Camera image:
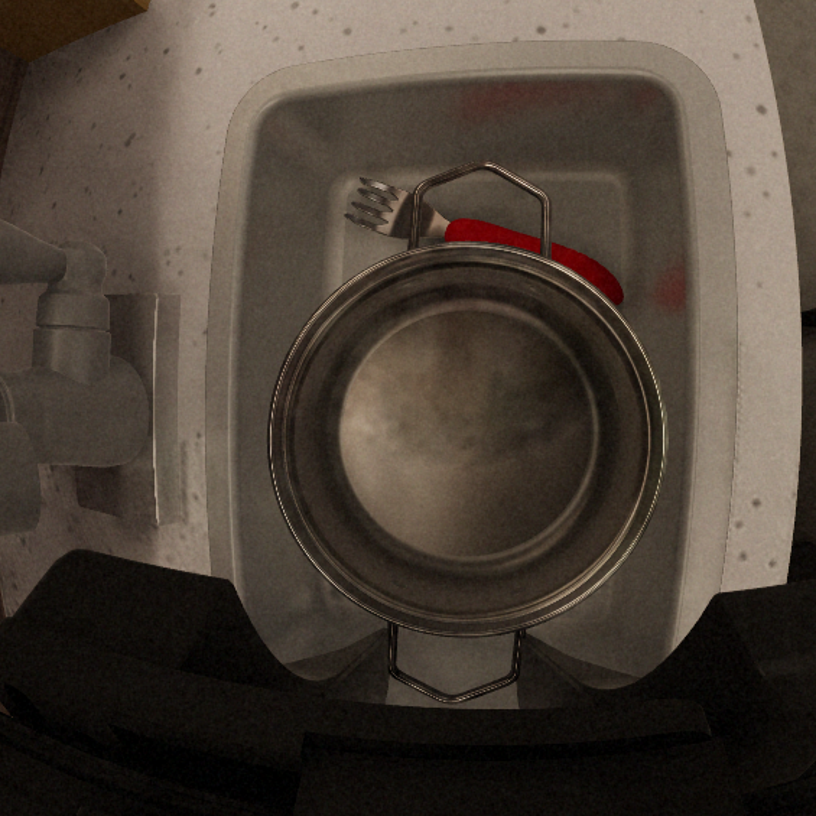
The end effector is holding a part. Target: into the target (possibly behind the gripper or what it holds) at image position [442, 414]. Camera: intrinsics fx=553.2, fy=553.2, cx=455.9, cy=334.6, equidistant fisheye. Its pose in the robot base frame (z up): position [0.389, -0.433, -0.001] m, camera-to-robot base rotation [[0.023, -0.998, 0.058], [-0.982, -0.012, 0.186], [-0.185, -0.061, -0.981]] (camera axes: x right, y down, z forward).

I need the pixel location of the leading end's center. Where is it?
[467, 435]
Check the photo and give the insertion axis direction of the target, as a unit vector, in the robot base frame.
[0.00, 0.00, -1.00]
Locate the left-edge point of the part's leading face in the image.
[328, 433]
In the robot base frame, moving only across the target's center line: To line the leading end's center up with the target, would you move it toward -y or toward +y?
+y
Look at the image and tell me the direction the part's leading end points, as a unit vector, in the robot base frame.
[-0.03, 0.18, -0.98]
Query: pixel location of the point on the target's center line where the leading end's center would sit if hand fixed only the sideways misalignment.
[432, 418]
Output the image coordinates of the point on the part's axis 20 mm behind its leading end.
[468, 442]
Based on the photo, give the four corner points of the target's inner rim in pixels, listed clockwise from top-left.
[255, 100], [676, 72], [653, 736], [246, 684]
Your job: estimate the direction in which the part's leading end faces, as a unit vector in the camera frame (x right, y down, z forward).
[0.01, 0.09, 1.00]
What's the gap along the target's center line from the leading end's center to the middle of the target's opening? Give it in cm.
Unclear when looking along the axis: roughly 0.40 to 2.20 cm. A side view would settle it.
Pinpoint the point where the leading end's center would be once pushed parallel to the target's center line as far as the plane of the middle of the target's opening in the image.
[473, 430]
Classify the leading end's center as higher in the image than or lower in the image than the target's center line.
lower
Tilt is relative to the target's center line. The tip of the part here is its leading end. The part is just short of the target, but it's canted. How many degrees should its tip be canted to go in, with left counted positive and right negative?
-10.3°
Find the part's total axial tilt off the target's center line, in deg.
10.5 deg
